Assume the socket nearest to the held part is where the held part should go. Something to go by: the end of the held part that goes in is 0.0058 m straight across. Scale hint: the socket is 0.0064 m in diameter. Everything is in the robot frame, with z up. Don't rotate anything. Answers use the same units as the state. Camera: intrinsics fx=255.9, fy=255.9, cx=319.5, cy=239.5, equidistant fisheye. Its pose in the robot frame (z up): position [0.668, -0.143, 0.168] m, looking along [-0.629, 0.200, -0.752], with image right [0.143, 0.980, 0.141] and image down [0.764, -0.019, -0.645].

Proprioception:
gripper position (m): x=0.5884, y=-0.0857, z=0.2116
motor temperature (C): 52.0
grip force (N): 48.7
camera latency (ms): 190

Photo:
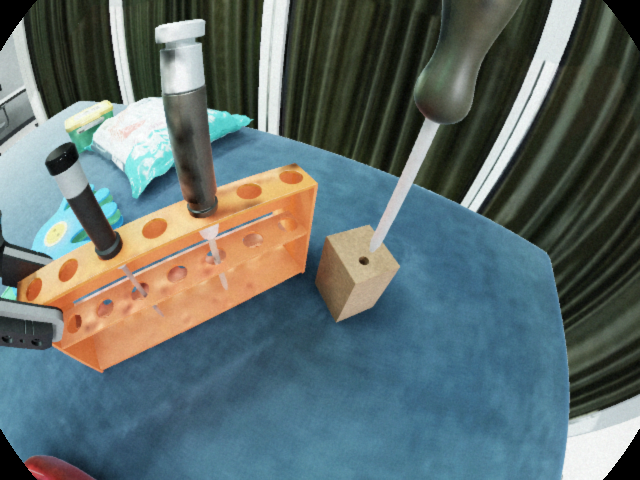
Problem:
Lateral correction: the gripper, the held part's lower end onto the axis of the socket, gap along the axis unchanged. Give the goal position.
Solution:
x=0.5879, y=-0.0872, z=0.2116
